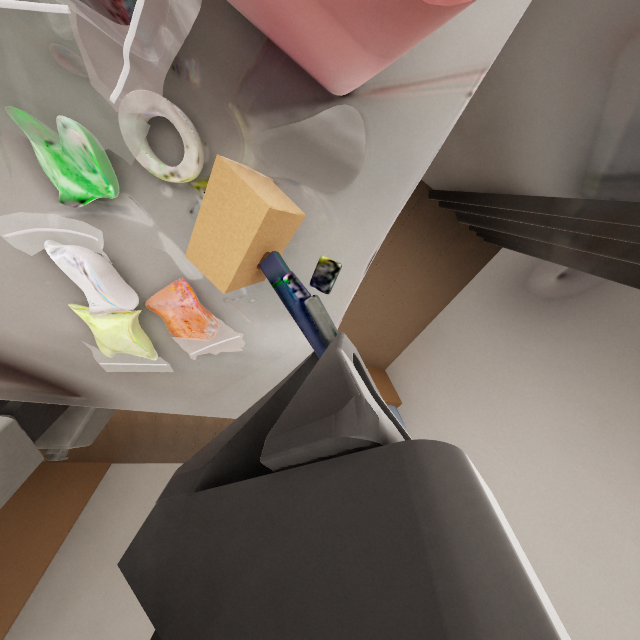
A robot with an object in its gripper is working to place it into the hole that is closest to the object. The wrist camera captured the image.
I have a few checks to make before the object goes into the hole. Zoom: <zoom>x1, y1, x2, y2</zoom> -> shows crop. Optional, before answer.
<zoom>220, 190, 360, 330</zoom>
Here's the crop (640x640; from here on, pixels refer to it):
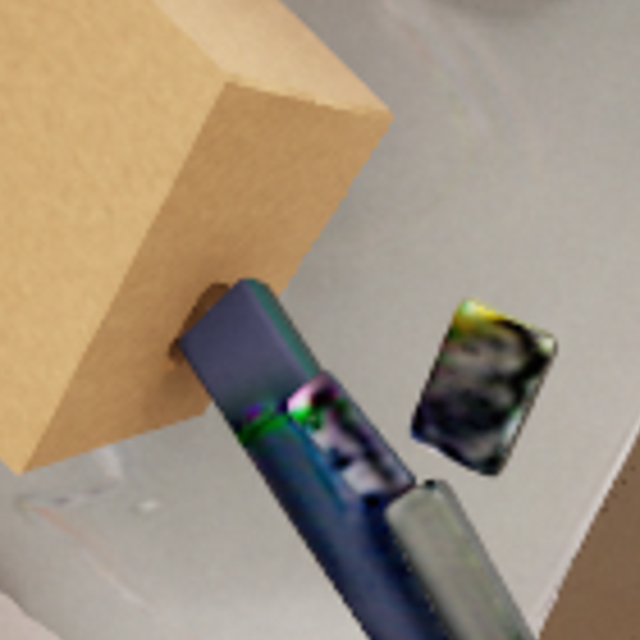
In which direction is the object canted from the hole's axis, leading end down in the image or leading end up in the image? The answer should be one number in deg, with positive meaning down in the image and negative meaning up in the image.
-13
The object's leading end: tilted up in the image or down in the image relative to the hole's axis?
up
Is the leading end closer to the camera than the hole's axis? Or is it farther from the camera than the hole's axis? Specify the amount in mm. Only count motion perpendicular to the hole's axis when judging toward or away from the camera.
closer, 5.1 mm
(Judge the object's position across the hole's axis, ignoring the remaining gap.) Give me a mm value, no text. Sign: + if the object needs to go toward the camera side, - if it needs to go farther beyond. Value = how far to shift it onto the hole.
-5.1
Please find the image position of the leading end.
[218, 307]
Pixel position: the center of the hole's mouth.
[195, 327]
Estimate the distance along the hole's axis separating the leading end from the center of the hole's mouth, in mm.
2.5 mm
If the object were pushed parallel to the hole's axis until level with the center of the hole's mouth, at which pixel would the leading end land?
[204, 294]
